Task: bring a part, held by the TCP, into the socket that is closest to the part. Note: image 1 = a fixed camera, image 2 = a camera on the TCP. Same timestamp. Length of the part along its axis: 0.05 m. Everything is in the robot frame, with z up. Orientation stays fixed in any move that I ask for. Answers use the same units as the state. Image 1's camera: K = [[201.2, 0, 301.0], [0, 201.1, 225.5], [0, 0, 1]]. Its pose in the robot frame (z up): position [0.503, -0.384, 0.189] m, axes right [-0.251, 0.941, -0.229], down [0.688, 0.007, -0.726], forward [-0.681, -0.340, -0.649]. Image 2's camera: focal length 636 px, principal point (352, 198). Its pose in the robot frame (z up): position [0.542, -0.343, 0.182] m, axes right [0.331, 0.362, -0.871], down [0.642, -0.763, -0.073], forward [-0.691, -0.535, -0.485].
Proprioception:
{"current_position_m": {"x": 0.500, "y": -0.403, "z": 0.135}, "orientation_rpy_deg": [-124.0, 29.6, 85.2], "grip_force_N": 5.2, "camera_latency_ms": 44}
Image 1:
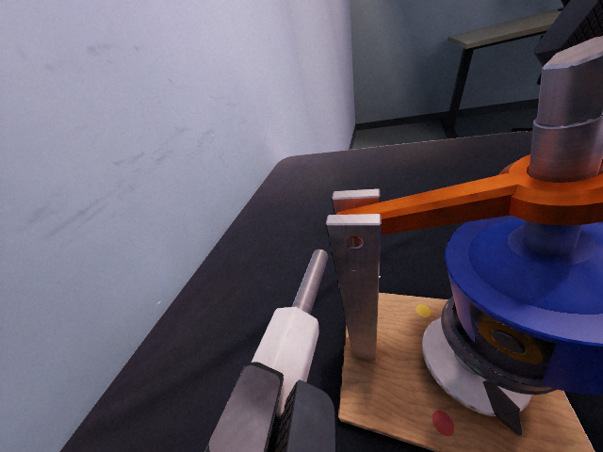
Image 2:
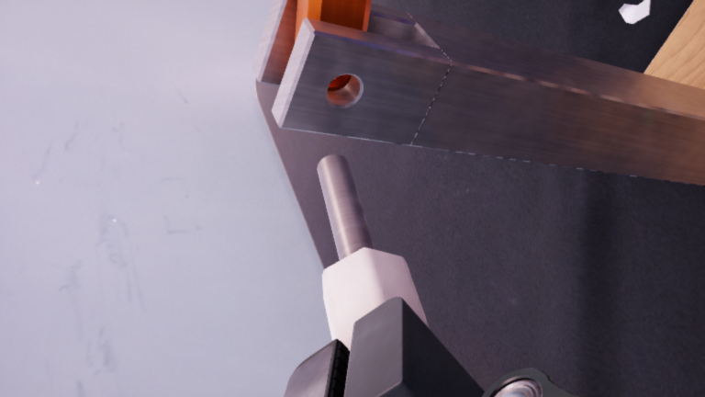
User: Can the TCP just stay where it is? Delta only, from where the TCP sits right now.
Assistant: {"x": 0.000, "y": 0.000, "z": 0.000}
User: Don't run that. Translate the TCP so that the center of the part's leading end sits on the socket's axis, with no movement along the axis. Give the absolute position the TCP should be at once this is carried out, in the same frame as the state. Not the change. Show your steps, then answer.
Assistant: Now at {"x": 0.500, "y": -0.403, "z": 0.135}
Move by {"x": 0.000, "y": 0.012, "z": 0.000}
x: 0.500 + 0.000 = 0.500
y: -0.403 + 0.012 = -0.391
z: 0.135 + 0.000 = 0.135
Answer: {"x": 0.500, "y": -0.391, "z": 0.135}
